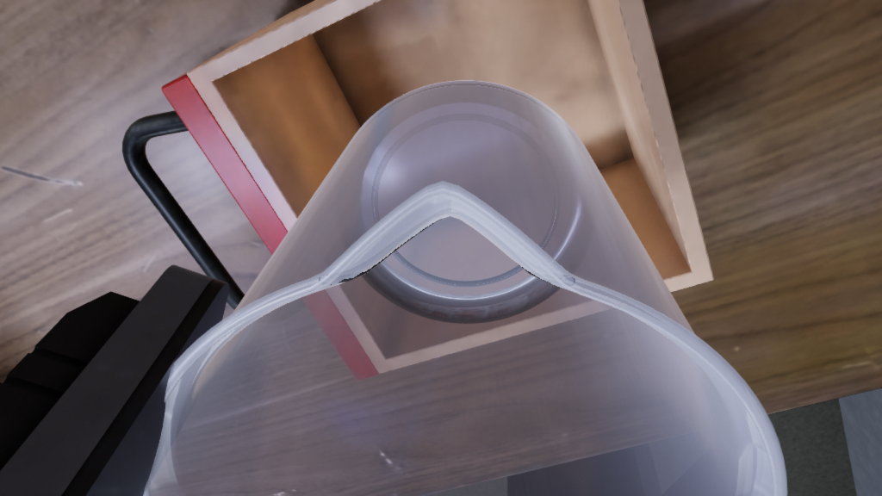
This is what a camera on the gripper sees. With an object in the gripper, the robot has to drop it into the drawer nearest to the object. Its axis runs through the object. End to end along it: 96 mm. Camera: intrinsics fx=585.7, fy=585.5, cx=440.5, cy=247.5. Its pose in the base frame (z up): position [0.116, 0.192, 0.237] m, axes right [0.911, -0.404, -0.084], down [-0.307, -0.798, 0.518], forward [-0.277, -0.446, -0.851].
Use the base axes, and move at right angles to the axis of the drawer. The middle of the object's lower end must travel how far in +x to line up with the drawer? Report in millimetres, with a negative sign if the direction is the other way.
0

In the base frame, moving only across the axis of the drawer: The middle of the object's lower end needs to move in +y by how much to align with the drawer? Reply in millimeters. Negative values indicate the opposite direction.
+2

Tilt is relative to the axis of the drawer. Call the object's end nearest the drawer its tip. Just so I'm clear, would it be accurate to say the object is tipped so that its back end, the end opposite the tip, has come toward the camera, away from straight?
Yes

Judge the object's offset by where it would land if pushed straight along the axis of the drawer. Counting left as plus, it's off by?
-1 mm

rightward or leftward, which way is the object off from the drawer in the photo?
rightward

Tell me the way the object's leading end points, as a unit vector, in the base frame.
[-0.05, -0.03, -1.00]

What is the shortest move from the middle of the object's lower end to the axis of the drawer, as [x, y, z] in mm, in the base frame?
[0.0, 1.6, 0.0]

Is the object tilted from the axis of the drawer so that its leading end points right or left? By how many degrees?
left, 1.6 degrees

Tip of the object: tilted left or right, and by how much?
Left by 1.6°

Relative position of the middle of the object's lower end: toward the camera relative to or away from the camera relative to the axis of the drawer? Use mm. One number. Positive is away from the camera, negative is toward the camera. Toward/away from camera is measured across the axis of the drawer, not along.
+1

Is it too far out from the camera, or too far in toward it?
Too far out from the camera, 1 mm.

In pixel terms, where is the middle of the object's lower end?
[465, 204]

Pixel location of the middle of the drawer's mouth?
[464, 181]

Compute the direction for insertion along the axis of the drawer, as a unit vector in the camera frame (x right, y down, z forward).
[0.08, -0.52, 0.85]

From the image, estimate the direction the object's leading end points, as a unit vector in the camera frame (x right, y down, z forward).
[0.05, -0.48, 0.88]

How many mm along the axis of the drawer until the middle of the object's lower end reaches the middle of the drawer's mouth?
11 mm

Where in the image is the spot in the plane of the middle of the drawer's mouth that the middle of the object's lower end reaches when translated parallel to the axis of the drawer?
[467, 186]

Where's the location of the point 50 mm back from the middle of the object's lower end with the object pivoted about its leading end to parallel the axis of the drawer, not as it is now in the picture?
[452, 324]
